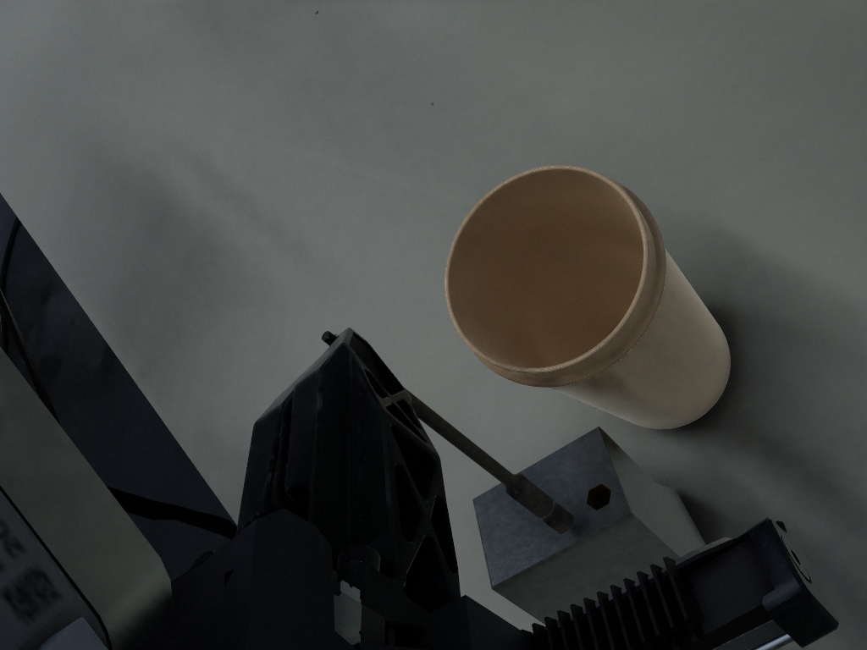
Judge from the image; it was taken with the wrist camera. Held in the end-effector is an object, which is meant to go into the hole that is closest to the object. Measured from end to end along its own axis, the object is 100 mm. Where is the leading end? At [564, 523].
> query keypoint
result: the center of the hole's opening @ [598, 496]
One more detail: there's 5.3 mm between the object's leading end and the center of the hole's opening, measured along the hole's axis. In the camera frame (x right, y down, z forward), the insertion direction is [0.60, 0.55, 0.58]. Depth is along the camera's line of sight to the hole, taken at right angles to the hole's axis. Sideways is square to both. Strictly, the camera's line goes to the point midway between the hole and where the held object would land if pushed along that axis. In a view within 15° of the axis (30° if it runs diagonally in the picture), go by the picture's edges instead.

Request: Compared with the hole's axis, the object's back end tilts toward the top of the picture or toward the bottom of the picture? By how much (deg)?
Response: Down, 1 degree
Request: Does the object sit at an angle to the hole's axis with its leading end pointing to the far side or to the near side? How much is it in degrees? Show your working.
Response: If it were straight, the object would be seen about 39° from end-on
It's seen about 38° from end-on
Its back end leans 39 - 38 = 1° to the near side, so its leading end points to the far side
Final answer: Far side, 1 degree
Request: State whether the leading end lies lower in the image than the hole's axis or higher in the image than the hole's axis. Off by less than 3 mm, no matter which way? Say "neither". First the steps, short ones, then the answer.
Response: Leading end at [564, 523], hole at [598, 496]
Gap along the axis ≈ 5.3 mm
Pushed straight in, it lands at [574, 531]
Its miss has a component of 42.2 px toward the bottom of the picture
Scale that way ≈ 3.54 px/mm
Offset = 42.2 / 3.54 = 11.9 mm
Final answer: Lower
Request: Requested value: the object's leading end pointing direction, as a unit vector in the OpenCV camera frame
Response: [0.59, 0.53, 0.60]
